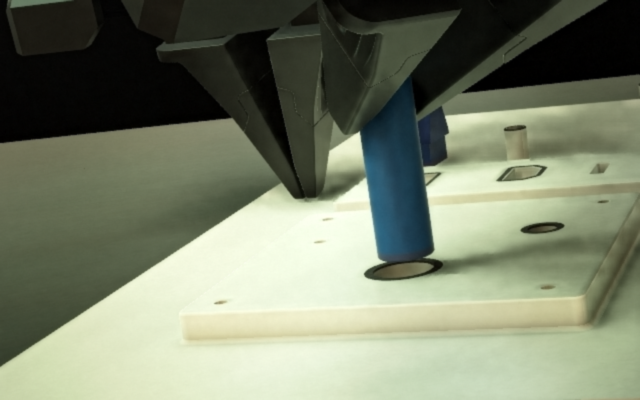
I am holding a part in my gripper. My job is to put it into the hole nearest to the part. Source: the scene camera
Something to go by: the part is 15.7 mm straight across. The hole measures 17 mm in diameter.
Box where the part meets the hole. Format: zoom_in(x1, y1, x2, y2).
zoom_in(270, 60, 580, 370)
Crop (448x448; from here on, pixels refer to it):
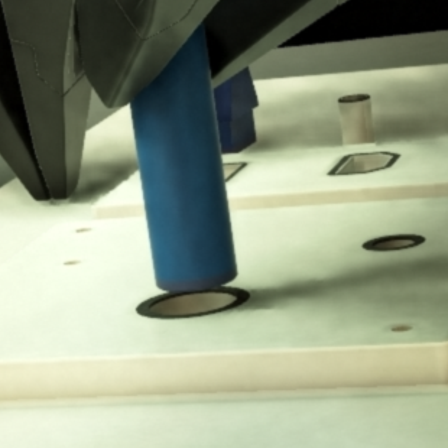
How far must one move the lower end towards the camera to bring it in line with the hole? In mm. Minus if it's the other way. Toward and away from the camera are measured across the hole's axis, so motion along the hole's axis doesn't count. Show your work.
Lower end at (197, 281), hole at (192, 302)
Gap along the axis ≈ 4.9 mm
Pushed straight in, it lands at (200, 306)
Its miss has a component of 5.2 px towards the camera
Scale that way ≈ 1.33 px/mm
Offset = 5.2 / 1.33 = 3.9 mm
So: -3.9
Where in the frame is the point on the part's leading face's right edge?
(238, 275)
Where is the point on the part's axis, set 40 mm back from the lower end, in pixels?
(168, 74)
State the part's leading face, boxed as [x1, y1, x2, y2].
[156, 270, 238, 292]
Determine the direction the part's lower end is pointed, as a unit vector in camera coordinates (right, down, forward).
[0.15, 0.97, 0.19]
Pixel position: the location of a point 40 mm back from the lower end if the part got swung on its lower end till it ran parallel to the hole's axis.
(168, 74)
